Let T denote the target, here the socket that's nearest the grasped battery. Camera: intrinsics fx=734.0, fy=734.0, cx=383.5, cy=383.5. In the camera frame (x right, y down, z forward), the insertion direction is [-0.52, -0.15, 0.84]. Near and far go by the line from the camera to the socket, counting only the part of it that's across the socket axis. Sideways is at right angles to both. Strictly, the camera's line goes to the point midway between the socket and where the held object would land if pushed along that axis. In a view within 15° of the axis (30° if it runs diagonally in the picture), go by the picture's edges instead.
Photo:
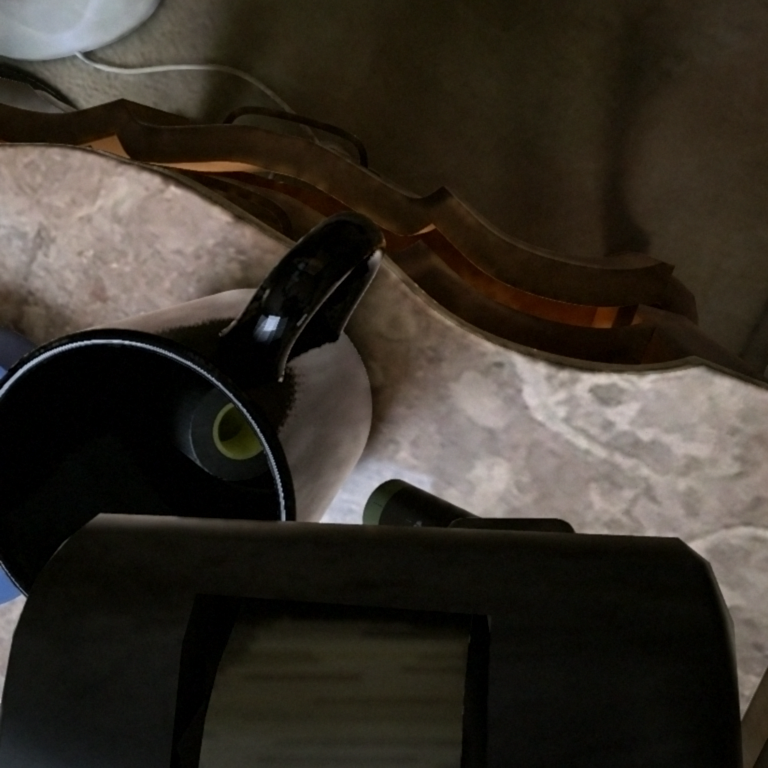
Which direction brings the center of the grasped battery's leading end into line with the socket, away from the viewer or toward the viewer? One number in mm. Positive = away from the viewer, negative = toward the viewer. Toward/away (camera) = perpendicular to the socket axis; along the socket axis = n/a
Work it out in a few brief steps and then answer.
Leading end at (383, 507), socket at (243, 429)
Gap along the axis ≈ 74.5 mm
Pushed straight in, it lands at (252, 434)
Its miss has a component of 11.1 px away from the viewer
Scale that way ≈ 3.09 px/mm
Offset = 11.1 / 3.09 = 3.6 mm
=> -3.6
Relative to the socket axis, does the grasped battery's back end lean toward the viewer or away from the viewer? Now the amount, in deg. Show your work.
If it were straight, the grasped battery would be seen about 37° from end-on
It's seen about 47° from end-on
Its back end leans 47 - 37 = 10° away from the viewer, so its leading end points toward the viewer
=> Away, 10 deg
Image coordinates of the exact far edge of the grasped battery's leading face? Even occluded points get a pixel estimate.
(402, 518)
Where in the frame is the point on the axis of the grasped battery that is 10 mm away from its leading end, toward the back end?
(415, 524)
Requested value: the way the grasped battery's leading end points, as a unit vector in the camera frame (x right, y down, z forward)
[-0.65, -0.22, 0.73]
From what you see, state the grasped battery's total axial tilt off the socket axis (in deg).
11 deg
